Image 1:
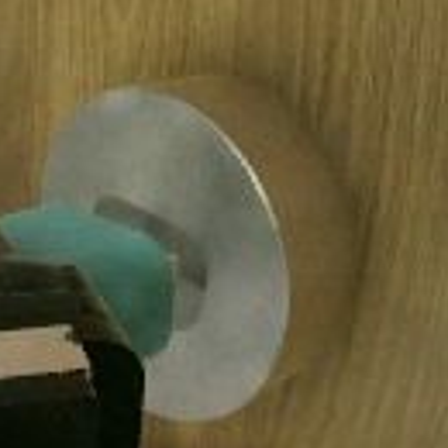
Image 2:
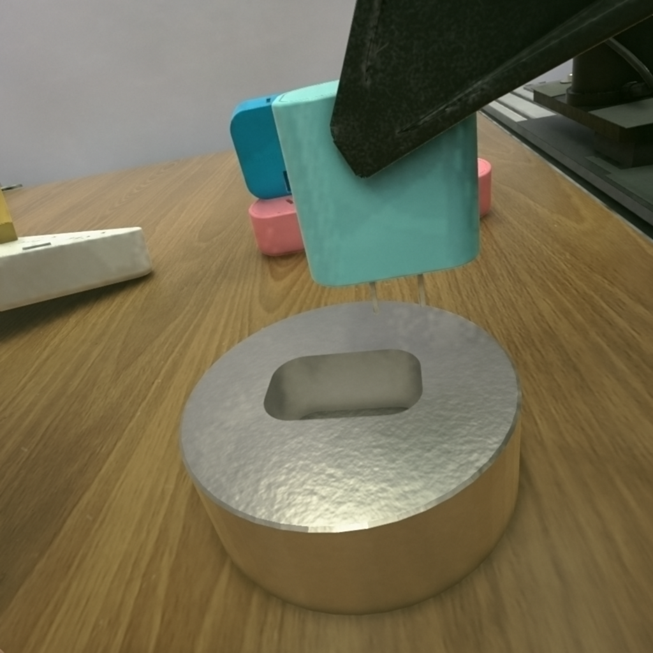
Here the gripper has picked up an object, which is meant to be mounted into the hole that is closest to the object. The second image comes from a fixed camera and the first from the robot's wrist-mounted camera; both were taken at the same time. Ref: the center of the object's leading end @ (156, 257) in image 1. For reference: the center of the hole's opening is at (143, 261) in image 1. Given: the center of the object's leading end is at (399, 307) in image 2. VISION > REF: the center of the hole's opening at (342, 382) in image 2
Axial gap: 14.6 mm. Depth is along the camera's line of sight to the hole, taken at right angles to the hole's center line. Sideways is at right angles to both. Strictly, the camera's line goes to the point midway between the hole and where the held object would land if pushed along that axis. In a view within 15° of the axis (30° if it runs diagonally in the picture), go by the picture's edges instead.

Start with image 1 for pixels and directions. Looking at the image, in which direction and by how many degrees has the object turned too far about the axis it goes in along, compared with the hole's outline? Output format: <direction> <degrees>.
counterclockwise 6
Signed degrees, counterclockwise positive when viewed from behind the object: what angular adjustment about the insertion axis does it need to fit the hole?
-6
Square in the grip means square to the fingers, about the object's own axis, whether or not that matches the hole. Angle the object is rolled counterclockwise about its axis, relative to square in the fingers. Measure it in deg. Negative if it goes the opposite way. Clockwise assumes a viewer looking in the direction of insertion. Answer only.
1
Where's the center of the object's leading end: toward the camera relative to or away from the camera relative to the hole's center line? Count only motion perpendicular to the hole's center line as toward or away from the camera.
Toward
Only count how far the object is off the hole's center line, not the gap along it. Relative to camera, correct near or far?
Far
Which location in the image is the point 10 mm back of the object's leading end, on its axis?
(125, 268)
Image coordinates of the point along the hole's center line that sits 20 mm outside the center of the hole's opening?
(86, 282)
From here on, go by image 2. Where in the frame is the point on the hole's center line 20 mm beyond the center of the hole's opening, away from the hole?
(329, 322)
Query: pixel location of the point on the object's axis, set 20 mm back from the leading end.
(390, 241)
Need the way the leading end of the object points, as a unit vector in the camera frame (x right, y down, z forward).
[0.19, 0.83, 0.52]
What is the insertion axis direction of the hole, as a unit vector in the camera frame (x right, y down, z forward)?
[0.18, 0.84, 0.51]
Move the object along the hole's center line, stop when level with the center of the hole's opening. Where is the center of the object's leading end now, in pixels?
(404, 349)
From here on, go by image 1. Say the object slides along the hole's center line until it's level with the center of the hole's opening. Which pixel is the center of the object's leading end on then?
(198, 241)
